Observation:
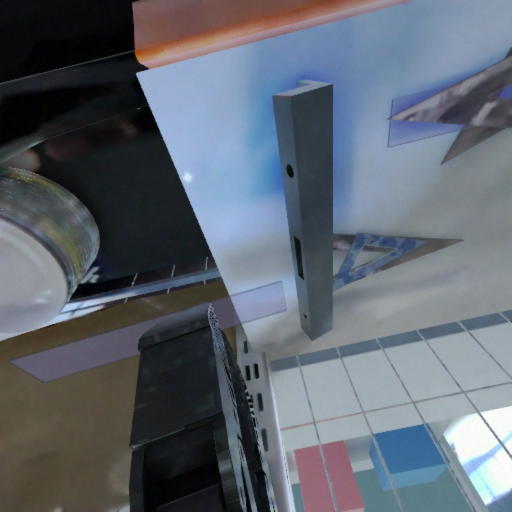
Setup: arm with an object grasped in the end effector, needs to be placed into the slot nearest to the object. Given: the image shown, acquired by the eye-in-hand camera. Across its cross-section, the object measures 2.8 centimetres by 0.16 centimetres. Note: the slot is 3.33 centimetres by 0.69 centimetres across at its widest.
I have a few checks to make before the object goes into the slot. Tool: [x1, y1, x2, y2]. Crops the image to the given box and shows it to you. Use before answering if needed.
[190, 200, 370, 380]
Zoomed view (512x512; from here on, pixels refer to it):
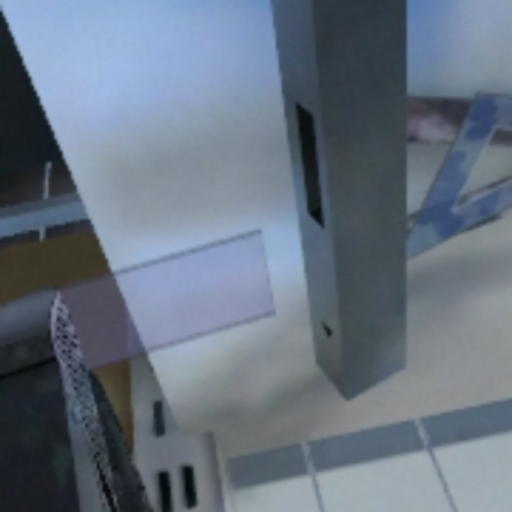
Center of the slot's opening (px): (310, 168)
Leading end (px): (268, 274)
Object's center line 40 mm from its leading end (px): (92, 326)
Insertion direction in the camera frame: [0.88, -0.40, 0.24]
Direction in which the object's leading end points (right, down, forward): [0.96, -0.27, 0.05]
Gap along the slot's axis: 0.0195 m
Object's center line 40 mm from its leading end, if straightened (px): (102, 359)
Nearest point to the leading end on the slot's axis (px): (235, 204)
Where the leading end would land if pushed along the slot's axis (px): (341, 236)

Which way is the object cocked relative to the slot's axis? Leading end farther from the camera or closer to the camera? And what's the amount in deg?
Closer, 10 deg

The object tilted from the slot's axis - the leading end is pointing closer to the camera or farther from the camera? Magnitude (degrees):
Closer, 10 deg

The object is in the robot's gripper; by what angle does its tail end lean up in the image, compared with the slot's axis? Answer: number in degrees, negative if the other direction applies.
10

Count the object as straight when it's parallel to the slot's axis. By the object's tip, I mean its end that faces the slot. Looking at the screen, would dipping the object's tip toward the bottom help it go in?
No

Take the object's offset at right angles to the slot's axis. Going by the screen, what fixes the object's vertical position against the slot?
Bring it higher

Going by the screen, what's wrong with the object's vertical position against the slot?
It's low
